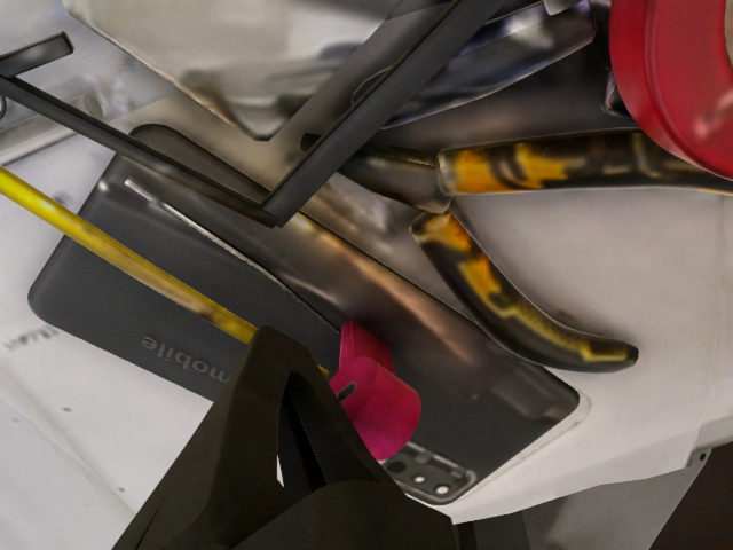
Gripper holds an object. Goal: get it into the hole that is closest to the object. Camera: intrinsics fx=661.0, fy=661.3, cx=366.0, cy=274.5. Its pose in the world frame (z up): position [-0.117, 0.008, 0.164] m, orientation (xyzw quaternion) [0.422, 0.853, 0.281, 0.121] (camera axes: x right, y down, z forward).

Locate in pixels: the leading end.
(322, 378)

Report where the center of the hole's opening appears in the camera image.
(346, 392)

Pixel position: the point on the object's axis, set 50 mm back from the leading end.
(158, 276)

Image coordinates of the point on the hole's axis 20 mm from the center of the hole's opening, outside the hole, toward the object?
(289, 353)

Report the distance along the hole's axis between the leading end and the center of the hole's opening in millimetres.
8 mm

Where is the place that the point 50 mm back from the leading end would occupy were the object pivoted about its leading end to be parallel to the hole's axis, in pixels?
(160, 268)

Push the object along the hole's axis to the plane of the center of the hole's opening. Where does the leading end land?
(345, 393)

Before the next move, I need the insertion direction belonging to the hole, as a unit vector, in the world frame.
[0.13, 0.99, 0.00]

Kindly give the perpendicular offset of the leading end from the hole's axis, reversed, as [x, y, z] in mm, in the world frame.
[-0.3, 0.0, -0.2]

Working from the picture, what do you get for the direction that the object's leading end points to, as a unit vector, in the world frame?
[0.12, 0.99, -0.05]

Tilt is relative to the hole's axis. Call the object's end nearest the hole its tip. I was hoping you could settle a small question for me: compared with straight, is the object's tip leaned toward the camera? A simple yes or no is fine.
No

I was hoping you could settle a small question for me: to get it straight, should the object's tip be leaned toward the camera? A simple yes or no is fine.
Yes

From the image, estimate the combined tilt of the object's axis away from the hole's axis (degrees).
3°
